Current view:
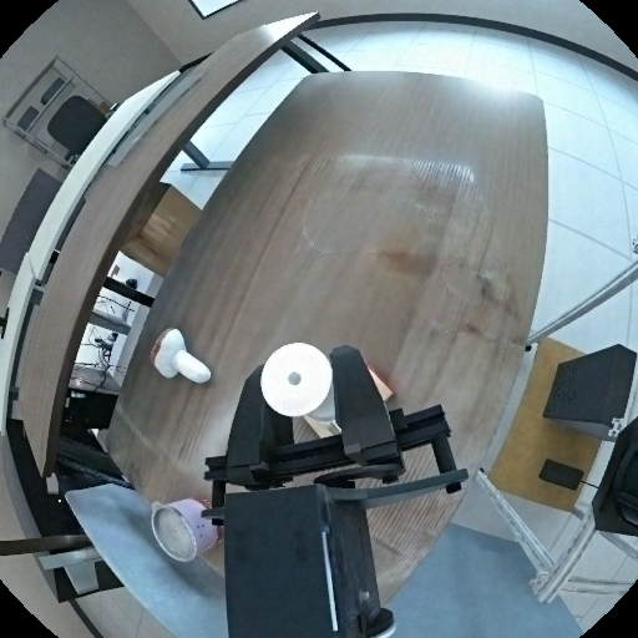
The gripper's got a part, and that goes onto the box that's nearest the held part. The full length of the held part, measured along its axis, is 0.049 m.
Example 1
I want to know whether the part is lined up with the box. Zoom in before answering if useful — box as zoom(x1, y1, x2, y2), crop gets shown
zoom(230, 240, 500, 510)
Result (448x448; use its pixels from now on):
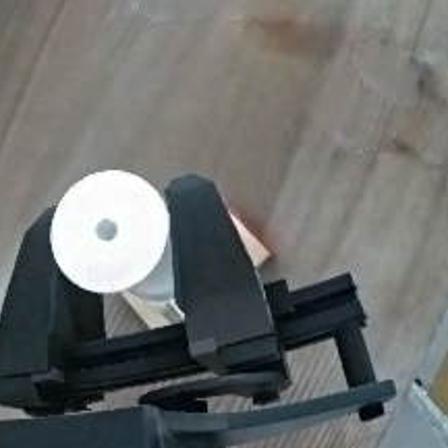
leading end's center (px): x=159, y=257
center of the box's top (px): x=187, y=267
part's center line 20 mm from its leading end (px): x=141, y=248
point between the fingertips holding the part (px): x=128, y=215
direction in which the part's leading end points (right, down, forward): [0.28, 0.38, 0.88]
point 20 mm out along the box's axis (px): x=176, y=267

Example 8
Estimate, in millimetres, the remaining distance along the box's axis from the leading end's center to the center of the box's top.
Unclear from nearly end-on: roughly 77 to 102 mm. A side view would settle it.
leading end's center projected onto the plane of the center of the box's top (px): x=210, y=259
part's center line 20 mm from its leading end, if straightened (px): x=138, y=256

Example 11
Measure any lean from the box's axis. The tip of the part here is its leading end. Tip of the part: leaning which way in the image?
Left

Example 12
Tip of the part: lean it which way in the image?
Right

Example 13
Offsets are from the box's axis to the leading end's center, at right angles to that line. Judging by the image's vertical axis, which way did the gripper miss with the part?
Up

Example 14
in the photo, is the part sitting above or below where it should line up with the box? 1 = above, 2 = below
1

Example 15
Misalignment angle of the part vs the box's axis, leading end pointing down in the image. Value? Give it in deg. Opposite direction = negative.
7
